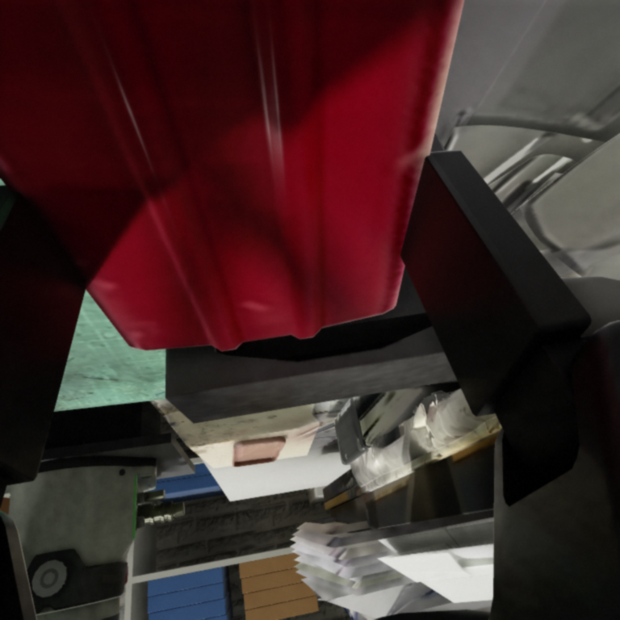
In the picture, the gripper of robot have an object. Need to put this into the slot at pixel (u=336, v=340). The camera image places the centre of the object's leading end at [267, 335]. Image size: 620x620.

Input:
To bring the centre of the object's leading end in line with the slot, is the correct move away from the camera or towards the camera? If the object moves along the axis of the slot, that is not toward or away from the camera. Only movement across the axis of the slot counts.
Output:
Away
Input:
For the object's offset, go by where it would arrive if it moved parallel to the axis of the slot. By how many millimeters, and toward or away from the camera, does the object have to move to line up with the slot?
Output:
2.9 mm away from the camera.
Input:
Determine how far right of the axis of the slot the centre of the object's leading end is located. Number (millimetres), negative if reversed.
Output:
-17.2
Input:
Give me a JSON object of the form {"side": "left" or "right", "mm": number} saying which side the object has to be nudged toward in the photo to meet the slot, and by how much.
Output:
{"side": "right", "mm": 17.2}
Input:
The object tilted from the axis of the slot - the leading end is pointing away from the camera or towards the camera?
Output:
Towards
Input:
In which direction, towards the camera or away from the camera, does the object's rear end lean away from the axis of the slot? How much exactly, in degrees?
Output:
7° away
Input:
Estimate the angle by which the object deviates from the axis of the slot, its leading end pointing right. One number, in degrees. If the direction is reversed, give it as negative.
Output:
0
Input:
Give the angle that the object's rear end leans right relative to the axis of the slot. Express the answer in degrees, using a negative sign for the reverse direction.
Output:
0
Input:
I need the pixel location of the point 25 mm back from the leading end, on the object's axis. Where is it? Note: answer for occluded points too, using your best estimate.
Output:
[250, 263]
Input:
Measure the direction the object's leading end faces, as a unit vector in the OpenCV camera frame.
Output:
[0.04, 0.59, 0.81]
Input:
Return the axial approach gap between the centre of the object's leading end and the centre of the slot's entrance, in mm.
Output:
12.4
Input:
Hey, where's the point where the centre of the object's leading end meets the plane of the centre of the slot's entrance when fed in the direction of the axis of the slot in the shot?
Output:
[272, 356]
